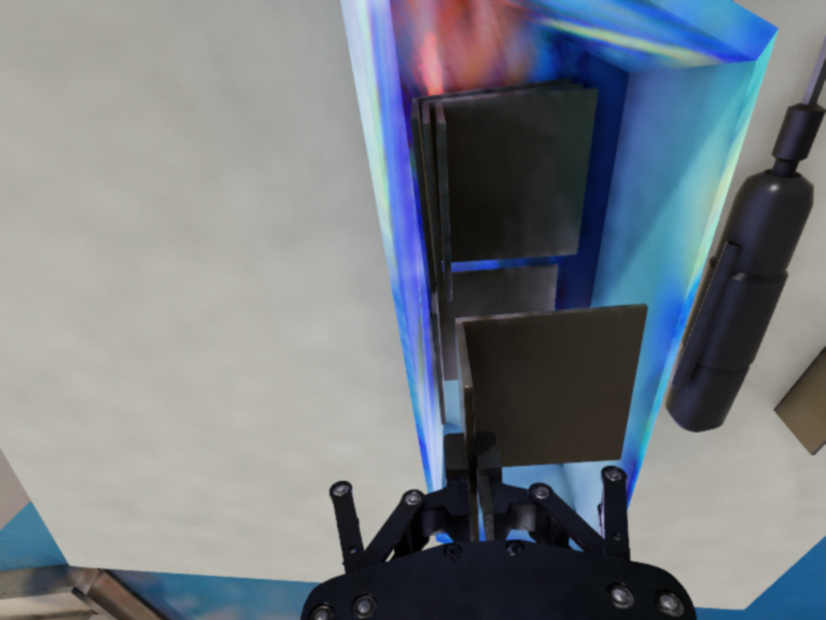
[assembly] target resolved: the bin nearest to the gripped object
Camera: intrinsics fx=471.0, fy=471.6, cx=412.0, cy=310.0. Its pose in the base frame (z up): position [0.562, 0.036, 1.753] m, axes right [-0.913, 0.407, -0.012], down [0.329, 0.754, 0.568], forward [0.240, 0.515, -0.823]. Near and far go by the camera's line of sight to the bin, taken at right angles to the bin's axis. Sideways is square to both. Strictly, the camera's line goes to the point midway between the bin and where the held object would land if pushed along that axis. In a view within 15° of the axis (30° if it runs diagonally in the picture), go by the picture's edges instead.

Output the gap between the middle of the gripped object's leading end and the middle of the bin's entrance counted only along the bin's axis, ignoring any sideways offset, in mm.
12.2
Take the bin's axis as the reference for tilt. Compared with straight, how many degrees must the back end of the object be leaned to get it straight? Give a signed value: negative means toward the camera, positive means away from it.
+4°
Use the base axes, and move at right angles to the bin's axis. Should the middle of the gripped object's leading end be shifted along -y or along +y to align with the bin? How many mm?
6.5 mm +y
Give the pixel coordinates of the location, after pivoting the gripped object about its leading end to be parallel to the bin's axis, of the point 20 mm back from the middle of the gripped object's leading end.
(555, 430)
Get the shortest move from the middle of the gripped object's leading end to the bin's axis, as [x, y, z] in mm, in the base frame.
[-0.8, 6.5, 0.0]
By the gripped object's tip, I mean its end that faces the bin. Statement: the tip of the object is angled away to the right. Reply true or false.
false
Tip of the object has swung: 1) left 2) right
1
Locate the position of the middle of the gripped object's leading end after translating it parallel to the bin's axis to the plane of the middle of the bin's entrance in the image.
(538, 373)
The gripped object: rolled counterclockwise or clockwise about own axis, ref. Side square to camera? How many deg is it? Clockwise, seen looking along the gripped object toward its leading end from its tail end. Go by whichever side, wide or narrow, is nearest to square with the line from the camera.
17° clockwise
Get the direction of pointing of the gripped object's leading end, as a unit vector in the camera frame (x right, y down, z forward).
[0.01, -0.51, 0.86]
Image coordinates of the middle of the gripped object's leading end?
(544, 393)
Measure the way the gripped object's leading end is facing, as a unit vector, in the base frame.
[0.03, 0.06, -1.00]
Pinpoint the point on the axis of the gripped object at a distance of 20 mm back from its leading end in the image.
(556, 428)
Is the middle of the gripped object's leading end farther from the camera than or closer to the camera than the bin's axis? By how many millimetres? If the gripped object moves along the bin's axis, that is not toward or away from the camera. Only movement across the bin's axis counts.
6.4 mm closer
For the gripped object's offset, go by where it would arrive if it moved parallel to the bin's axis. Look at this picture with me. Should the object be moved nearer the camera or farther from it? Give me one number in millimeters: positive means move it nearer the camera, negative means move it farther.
-6.4 mm
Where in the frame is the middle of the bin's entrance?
(544, 382)
